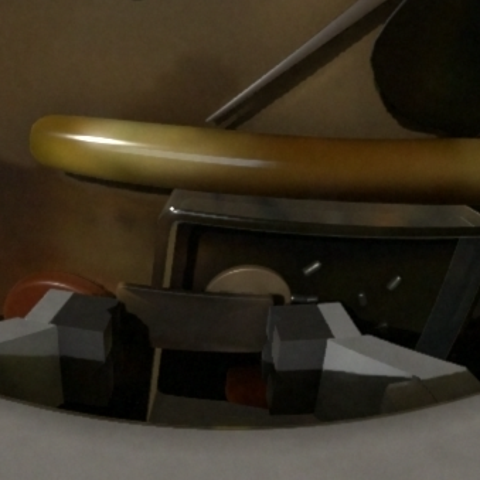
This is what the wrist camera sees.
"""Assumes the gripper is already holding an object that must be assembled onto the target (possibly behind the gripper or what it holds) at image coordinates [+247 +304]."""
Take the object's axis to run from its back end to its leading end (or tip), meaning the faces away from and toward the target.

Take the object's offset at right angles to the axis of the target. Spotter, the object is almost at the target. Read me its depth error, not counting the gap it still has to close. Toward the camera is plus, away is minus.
+3.8 mm

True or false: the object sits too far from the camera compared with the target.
False

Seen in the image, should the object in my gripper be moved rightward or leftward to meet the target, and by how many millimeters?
Rightward, 11.3 mm
